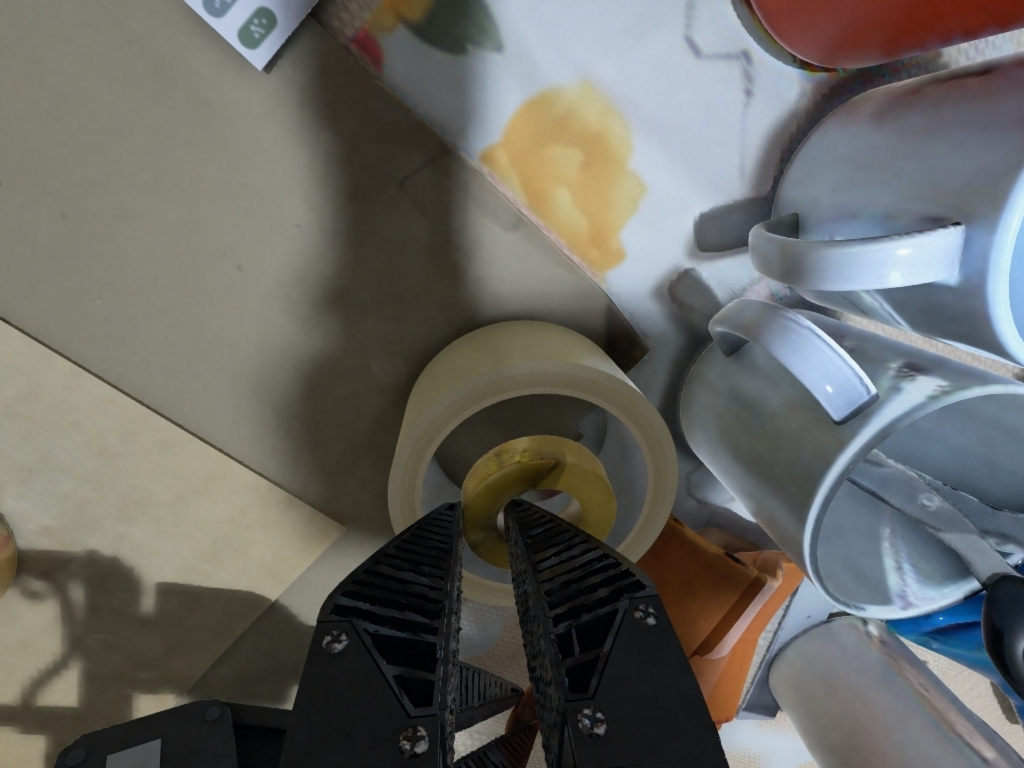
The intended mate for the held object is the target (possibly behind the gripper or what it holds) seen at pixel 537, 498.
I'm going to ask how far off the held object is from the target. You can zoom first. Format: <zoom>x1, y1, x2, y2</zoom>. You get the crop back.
<zoom>160, 190, 660, 690</zoom>
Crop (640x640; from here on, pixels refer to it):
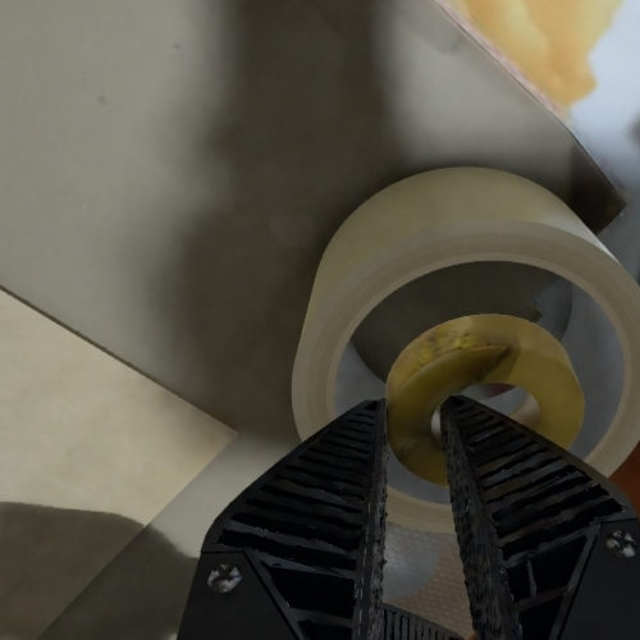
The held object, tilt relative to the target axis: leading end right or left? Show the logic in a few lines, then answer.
Leading end at (479, 388)
10 mm back along its center line: (485, 418)
If it were straight, that would be at (485, 413)
The difference has a component of 1.3 px left
At about 4.24 px/mm, that's 1.3 / 4.24 = 0.3 mm
Its tail end leans asin(0.3 / 10) = 2° that way, so its leading end points right
Answer: right
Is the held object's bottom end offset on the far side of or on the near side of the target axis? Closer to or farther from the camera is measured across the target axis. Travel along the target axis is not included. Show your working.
Leading end at (479, 388), target at (482, 394)
Gap along the axis ≈ 3.8 mm
Pushed straight in, it lands at (477, 379)
Its miss has a component of 15.8 px to the near side
Scale that way ≈ 3.2 px/mm
Offset = 15.8 / 3.2 = 4.9 mm
Answer: near side
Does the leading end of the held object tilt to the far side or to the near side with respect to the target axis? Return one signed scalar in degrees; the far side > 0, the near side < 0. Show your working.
Leading end at (479, 388)
10 mm back along its center line: (485, 418)
If it were straight, that would be at (485, 413)
The difference has a component of 4.9 px to the far side
At about 3.43 px/mm, that's 4.9 / 3.43 = 1.4 mm
Its tail end leans asin(1.4 / 10) = 8° that way, so its leading end points to the near side
Answer: -8
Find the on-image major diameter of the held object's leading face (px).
188
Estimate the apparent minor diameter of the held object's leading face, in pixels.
137
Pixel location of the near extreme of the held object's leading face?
(460, 315)
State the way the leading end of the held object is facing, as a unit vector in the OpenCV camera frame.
[-0.10, -0.51, 0.85]
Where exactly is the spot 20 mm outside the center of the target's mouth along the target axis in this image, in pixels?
(495, 447)
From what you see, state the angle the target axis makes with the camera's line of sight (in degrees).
37
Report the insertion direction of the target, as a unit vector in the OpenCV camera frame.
[-0.10, -0.38, 0.92]
